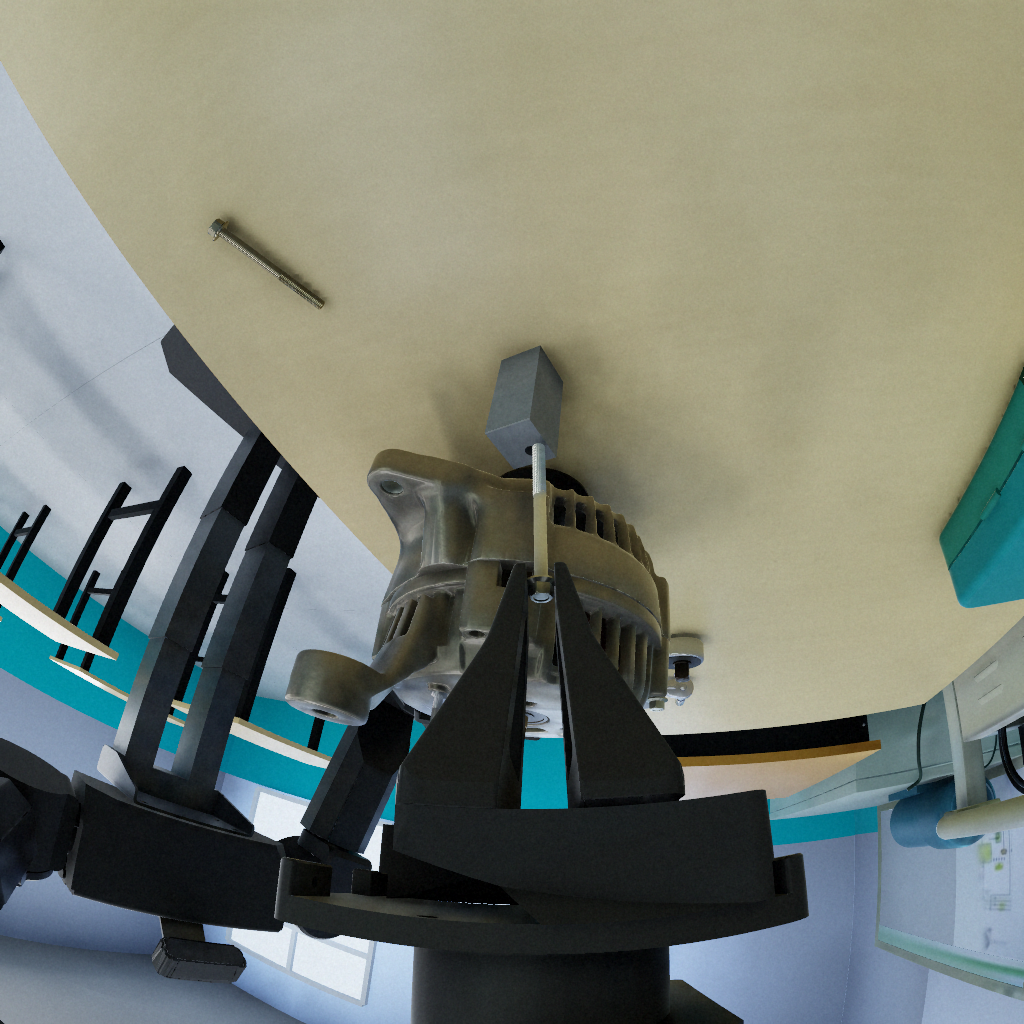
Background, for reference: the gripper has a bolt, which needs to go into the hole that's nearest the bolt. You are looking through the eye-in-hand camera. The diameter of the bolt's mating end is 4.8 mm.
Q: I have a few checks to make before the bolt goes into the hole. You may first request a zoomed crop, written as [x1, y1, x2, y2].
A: [480, 430, 580, 530]
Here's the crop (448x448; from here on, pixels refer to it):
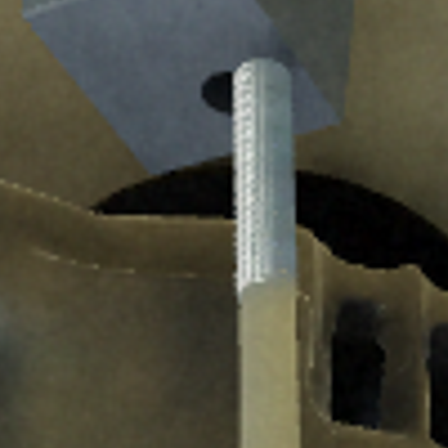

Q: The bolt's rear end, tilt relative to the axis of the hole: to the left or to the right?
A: right

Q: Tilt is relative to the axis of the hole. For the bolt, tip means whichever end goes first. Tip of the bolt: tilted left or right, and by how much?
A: Left by 6°

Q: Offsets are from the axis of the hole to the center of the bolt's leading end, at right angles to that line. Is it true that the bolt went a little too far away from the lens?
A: No

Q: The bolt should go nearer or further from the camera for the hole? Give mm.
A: Further, 5 mm.
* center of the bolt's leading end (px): [262, 72]
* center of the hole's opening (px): [232, 93]
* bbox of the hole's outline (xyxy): [201, 71, 263, 115]
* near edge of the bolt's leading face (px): [265, 53]
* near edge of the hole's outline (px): [235, 72]
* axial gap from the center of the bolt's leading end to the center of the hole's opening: 2 mm
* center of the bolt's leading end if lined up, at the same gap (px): [229, 112]
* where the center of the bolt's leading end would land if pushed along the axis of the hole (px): [264, 54]
